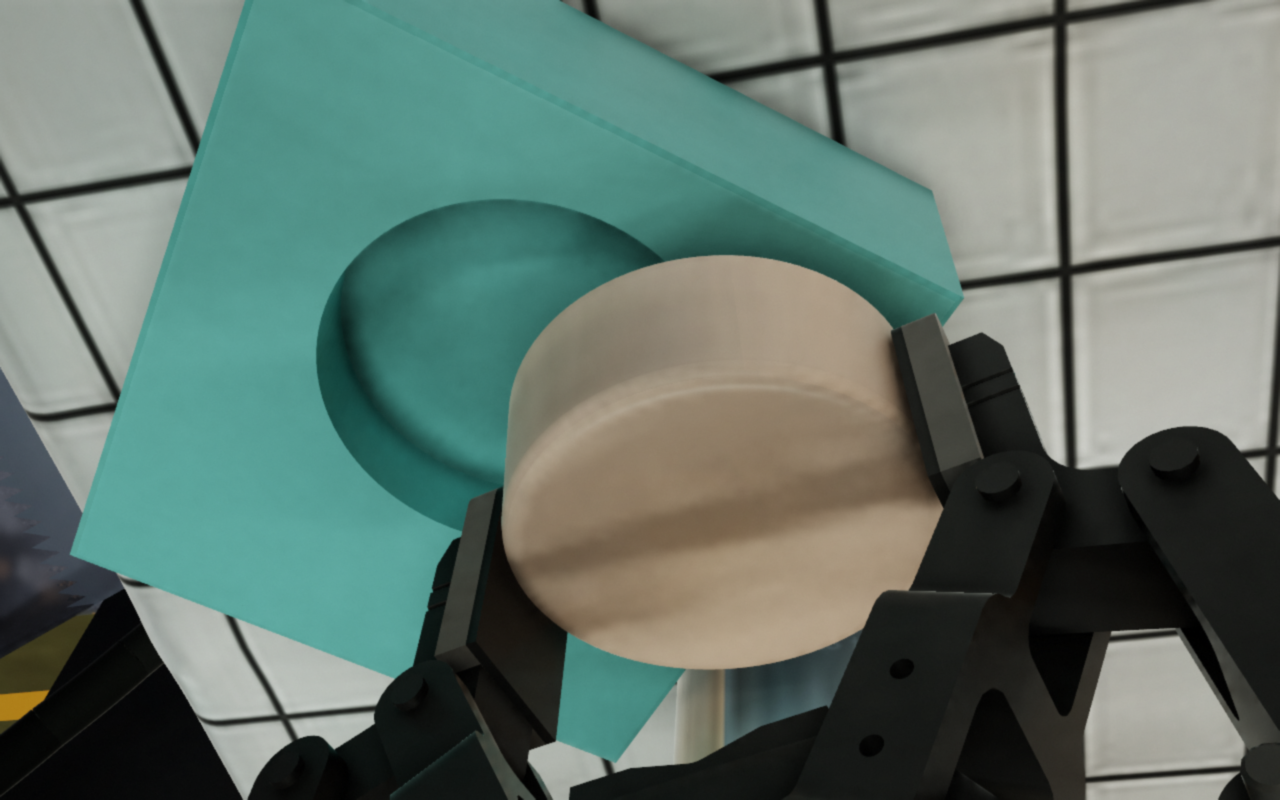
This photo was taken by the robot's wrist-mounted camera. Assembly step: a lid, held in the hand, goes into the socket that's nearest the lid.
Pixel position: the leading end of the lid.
(711, 418)

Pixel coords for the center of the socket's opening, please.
(519, 387)

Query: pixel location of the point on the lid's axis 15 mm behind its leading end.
(718, 486)

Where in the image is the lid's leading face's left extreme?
(509, 404)

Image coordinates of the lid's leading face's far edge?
(680, 551)

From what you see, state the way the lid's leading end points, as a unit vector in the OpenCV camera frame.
[-0.03, -0.67, 0.74]

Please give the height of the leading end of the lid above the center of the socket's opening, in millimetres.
7.6

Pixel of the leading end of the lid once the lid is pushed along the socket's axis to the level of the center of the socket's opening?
(712, 391)

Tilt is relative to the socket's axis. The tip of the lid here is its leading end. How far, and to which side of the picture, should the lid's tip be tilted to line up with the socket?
6° to the right

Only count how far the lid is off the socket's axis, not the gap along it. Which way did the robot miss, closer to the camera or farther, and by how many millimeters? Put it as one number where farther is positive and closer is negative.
-4.4 mm

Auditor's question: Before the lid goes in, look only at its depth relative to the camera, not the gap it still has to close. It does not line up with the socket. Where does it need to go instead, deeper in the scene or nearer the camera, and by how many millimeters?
Deeper in the scene, 4.4 mm

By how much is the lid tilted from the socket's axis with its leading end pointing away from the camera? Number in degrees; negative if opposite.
-8

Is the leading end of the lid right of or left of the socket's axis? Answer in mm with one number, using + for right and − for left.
31.3

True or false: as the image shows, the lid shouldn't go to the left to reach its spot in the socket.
False
